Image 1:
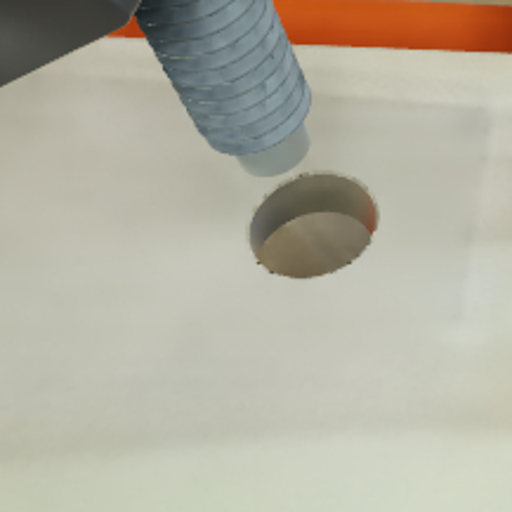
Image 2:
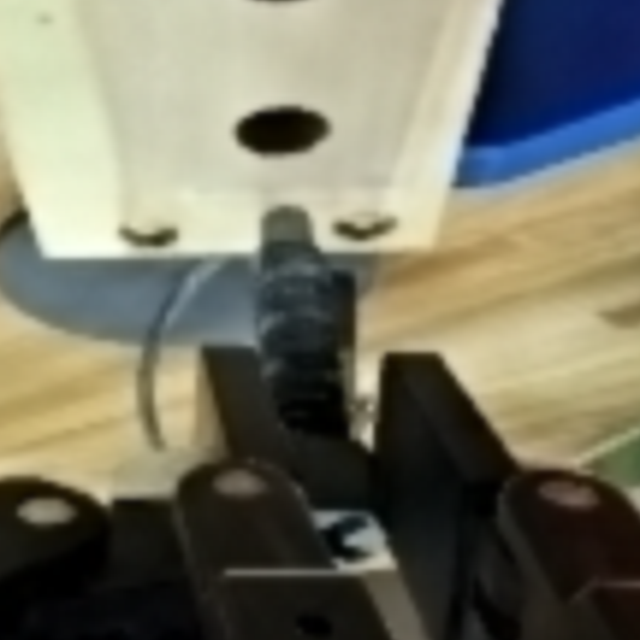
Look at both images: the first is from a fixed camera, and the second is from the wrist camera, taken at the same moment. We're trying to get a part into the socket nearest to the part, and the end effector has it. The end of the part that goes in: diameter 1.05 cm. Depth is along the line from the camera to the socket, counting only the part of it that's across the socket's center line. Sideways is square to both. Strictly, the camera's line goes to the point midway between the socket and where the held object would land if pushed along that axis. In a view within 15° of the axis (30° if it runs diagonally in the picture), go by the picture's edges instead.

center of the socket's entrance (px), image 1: x=313, y=223
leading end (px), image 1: x=276, y=151
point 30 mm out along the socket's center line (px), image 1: x=306, y=87
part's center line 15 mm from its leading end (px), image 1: x=236, y=71
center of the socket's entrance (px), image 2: x=281, y=132
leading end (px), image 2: x=284, y=220
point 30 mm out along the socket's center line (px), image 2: x=286, y=312
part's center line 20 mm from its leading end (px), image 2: x=296, y=333
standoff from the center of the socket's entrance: 16.8 mm
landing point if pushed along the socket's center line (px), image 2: x=281, y=120
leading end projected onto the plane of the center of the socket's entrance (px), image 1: x=282, y=223
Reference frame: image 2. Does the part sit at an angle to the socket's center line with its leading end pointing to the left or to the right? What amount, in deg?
3 degrees left
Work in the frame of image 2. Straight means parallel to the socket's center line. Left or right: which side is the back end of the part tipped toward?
Right
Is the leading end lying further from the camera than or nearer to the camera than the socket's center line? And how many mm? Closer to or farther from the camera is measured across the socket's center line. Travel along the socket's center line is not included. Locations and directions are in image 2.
3.4 mm nearer
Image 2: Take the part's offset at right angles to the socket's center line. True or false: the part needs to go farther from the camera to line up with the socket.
True
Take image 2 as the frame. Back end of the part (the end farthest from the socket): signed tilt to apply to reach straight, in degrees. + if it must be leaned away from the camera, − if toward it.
12°
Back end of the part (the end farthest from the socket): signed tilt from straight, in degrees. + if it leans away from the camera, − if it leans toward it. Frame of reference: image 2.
-12°
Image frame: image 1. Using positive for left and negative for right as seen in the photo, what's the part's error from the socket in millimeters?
+3.3 mm
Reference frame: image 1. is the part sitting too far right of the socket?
no
